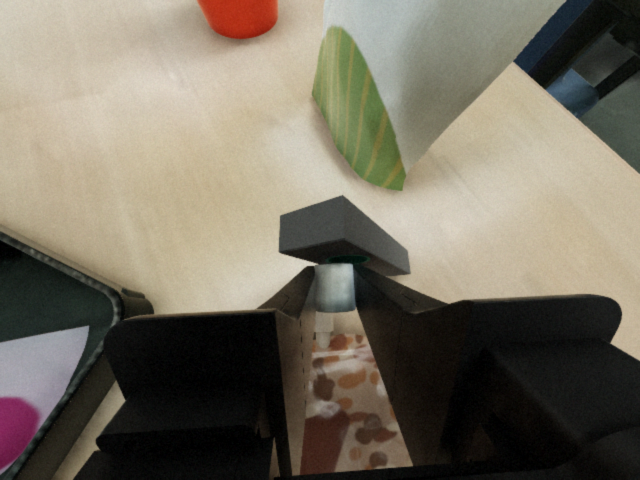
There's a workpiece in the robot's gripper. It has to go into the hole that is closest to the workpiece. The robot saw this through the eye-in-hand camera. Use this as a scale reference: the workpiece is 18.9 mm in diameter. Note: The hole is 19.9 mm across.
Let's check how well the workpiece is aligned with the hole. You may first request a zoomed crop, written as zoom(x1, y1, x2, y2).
zoom(290, 240, 400, 350)
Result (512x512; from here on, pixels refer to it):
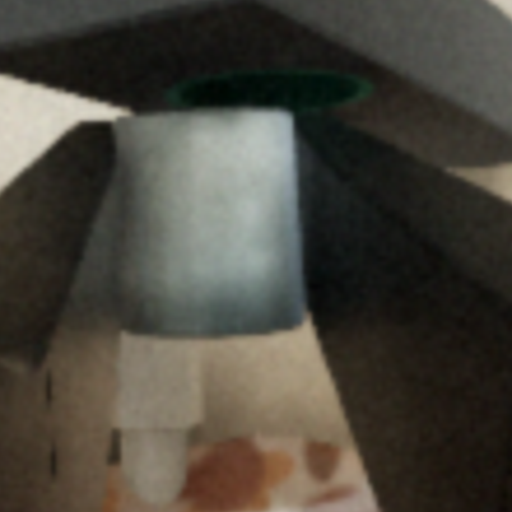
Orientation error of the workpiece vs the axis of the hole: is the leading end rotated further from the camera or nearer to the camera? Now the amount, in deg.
nearer, 6 deg
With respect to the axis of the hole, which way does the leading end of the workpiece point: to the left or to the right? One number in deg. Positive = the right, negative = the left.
-1
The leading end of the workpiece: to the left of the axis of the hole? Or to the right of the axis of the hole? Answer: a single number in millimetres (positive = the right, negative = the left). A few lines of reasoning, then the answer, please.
Leading end at (201, 115), hole at (268, 94)
Gap along the axis ≈ 3.0 mm
Pushed straight in, it lands at (200, 87)
Its miss has a component of 67.1 px to the left
Scale that way ≈ 9.32 px/mm
Offset = 67.1 / 9.32 = 7.2 mm
Final answer: -7.2
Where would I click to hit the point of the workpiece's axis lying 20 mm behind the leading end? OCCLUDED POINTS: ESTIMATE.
(210, 313)
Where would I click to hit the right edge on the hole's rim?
(360, 91)
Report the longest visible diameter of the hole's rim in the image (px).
184 px
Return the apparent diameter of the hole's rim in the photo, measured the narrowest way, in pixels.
39 px
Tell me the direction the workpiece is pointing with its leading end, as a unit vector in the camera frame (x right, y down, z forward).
[-0.03, -0.98, 0.21]
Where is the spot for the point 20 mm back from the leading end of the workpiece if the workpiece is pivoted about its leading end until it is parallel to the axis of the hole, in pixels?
(207, 314)
